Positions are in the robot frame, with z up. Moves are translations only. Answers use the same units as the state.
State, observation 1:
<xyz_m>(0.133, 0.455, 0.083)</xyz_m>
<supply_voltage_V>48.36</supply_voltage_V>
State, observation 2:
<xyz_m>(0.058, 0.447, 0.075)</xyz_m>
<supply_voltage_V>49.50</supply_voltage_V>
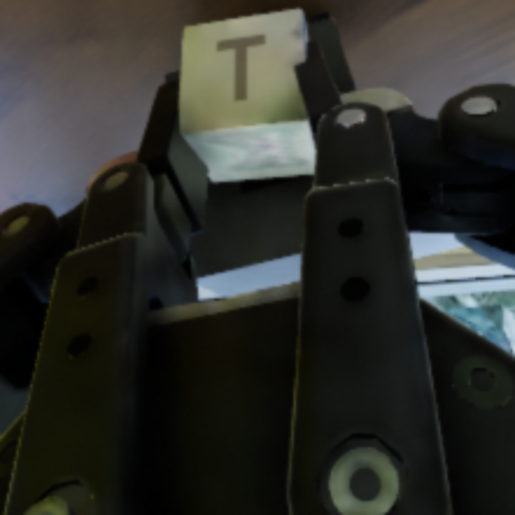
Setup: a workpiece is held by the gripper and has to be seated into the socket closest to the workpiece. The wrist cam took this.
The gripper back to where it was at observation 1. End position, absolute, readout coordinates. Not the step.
(0.133, 0.455, 0.083)
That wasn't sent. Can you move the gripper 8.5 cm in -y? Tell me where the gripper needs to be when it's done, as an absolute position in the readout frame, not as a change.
(0.058, 0.362, 0.075)
